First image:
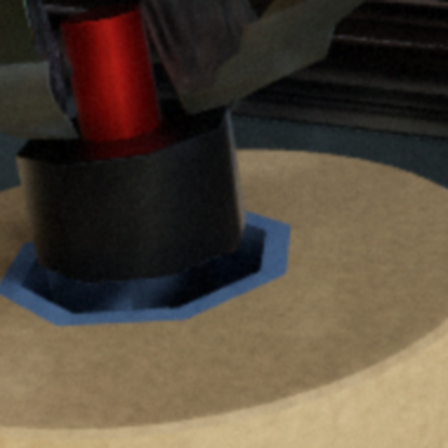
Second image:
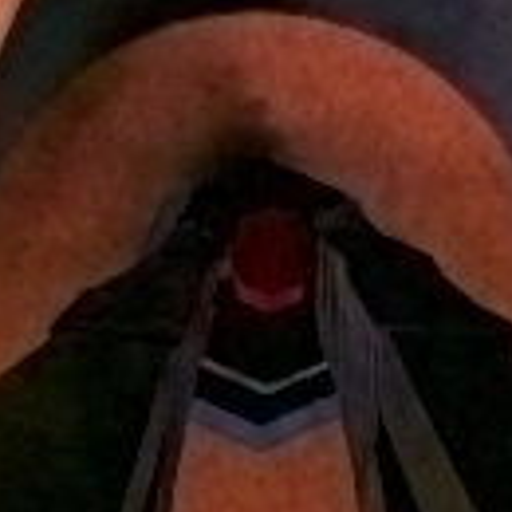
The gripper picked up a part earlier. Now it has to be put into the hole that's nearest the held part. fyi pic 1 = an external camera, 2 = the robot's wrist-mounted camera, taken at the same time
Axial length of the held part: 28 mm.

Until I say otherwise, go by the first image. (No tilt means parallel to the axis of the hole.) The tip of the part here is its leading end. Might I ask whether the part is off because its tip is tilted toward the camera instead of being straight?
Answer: Yes
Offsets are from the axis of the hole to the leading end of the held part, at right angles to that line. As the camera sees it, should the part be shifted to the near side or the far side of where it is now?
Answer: the near side
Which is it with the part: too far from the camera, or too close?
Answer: Too far from the camera, 2 mm.
